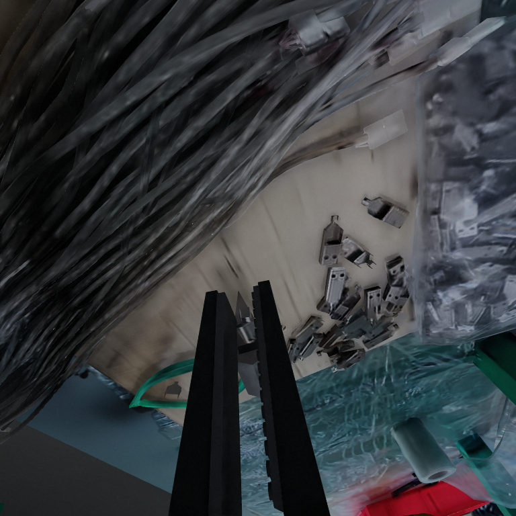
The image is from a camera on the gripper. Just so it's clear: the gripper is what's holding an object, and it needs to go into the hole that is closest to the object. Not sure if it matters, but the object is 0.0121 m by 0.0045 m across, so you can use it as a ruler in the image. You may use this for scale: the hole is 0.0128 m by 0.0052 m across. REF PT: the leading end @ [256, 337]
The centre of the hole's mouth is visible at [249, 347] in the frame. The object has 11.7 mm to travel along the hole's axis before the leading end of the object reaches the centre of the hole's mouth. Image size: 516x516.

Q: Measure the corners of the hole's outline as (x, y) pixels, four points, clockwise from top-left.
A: [237, 346], [259, 340], [261, 347], [238, 354]

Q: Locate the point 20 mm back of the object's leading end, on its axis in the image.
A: [250, 324]

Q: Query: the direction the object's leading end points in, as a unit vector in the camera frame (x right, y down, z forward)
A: [0.14, 0.54, 0.83]

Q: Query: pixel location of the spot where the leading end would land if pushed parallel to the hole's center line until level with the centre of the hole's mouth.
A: [260, 350]

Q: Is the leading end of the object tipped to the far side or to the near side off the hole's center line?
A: Far side

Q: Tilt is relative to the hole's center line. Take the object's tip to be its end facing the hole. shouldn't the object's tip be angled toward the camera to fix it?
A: yes

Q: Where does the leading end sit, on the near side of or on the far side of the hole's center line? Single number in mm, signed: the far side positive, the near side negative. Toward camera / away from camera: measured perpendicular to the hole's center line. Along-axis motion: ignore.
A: -4.8

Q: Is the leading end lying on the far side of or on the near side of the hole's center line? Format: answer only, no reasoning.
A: Near side

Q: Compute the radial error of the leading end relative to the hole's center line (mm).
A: 7.1
